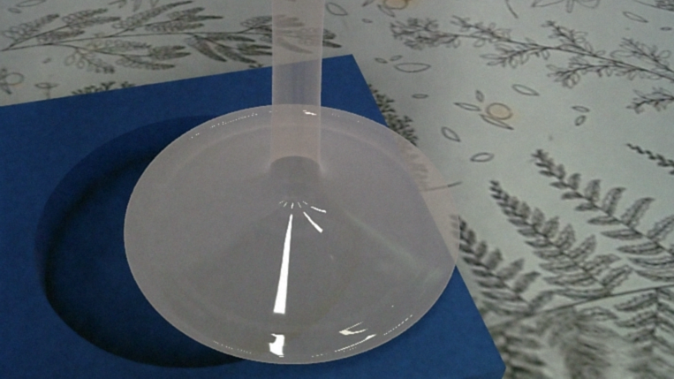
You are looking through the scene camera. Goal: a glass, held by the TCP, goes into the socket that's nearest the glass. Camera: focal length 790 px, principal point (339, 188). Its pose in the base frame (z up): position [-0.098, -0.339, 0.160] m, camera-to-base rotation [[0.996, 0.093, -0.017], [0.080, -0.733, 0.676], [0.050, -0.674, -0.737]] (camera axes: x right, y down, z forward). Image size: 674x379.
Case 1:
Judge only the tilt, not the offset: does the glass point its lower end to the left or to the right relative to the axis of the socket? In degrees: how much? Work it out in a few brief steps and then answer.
Lower end at (294, 221)
50 mm back along its center line: (297, 25)
If it were straight, that would be at (296, 26)
The difference has a component of 0.9 px to the right
At about 6.05 px/mm, that's 0.9 / 6.05 = 0.1 mm
Its top leans asin(0.1 / 50) = 0° that way
So: 0 degrees
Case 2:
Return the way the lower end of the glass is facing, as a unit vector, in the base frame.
[0.00, -0.01, -1.00]
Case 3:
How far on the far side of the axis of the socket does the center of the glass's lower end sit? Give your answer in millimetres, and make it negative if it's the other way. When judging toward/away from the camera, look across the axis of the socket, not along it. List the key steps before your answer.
Lower end at (294, 221), socket at (202, 224)
Gap along the axis ≈ 6.1 mm
Pushed straight in, it lands at (293, 239)
Its miss has a component of 20.5 px nearer to the camera
Scale that way ≈ 3.55 px/mm
Offset = 20.5 / 3.55 = 5.8 mm
So: -5.8
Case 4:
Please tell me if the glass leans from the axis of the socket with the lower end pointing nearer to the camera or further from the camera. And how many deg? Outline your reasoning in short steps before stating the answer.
If it were straight, the glass would be seen about 40° from end-on
It's seen about 40° from end-on
Its top leans 40 - 40 = 0°
So: 0 degrees
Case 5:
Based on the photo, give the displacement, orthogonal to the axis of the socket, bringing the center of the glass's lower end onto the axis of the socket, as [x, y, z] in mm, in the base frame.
[-20.3, 1.8, 0.0]
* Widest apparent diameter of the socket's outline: 331 px
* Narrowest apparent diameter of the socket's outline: 250 px
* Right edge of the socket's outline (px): (361, 214)
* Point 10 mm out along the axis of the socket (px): (198, 193)
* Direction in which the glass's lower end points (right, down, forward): [-0.05, 0.68, 0.73]
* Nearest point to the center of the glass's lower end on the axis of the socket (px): (200, 206)
